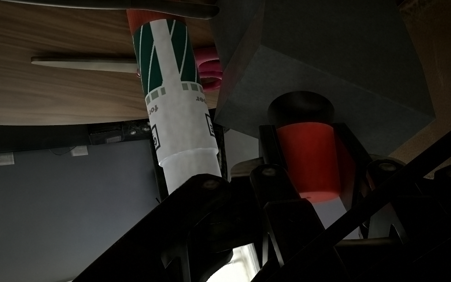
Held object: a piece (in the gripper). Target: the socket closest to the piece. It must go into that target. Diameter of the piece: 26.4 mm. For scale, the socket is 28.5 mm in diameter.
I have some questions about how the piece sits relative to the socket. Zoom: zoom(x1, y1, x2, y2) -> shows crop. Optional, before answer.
zoom(230, 40, 390, 200)
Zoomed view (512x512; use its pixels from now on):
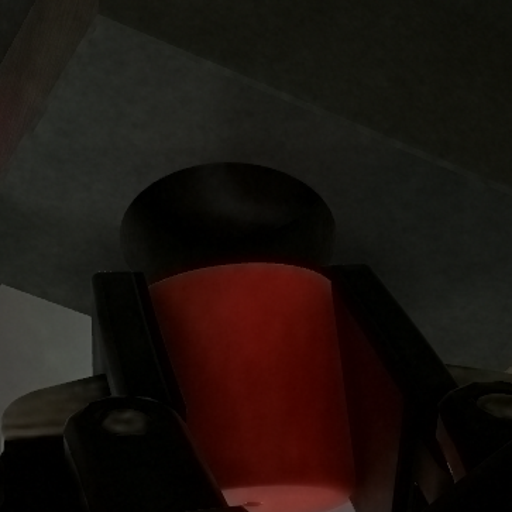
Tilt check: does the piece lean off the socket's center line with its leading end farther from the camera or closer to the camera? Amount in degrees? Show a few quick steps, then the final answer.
If it were straight, the piece would be seen about 49° from end-on
It's seen about 70° from end-on
Its back end leans 70 - 49 = 21° farther from the camera, so its leading end points closer to the camera
So: closer, 21°
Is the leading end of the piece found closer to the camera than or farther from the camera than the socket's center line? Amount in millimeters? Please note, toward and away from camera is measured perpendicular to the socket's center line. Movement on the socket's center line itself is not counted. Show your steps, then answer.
Leading end at [229, 302], socket at [226, 240]
Gap along the axis ≈ 11.0 mm
Pushed straight in, it lands at [230, 240]
Its miss has a component of 0.4 px closer to the camera
Scale that way ≈ 5.15 px/mm
Offset = 0.4 / 5.15 = 0.1 mm
So: closer, 0.1 mm
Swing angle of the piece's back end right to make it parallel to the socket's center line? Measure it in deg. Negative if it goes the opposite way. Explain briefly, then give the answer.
Leading end at [229, 302]
20 mm back along its center line: [246, 453]
If it were straight, that would be at [228, 430]
The difference has a component of 18.8 px right
At about 8.43 px/mm, that's 18.8 / 8.43 = 2.2 mm
Its back end leans asin(2.2 / 20) = 6° that way, so its leading end points left
So: -6
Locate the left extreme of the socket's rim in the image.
[119, 240]
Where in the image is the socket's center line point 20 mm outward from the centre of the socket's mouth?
[224, 358]
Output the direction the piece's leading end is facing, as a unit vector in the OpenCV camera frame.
[-0.04, -0.94, 0.35]
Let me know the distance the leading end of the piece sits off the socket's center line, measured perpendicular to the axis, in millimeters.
0.5 mm
